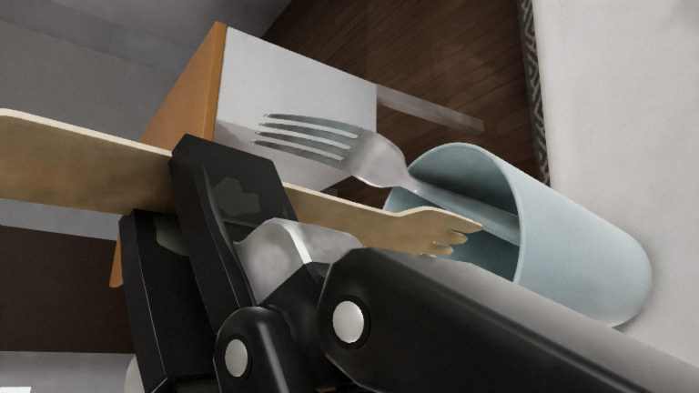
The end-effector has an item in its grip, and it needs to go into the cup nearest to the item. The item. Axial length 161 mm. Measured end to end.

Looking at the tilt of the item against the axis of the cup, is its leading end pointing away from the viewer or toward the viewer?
Away

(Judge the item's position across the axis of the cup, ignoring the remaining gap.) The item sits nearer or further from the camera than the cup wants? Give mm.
Nearer, 18 mm.

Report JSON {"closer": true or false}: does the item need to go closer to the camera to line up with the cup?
{"closer": false}
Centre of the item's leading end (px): (457, 246)
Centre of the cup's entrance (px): (435, 244)
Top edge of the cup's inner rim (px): (453, 146)
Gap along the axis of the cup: 5 mm
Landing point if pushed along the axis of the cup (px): (466, 247)
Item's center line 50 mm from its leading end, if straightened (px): (351, 225)
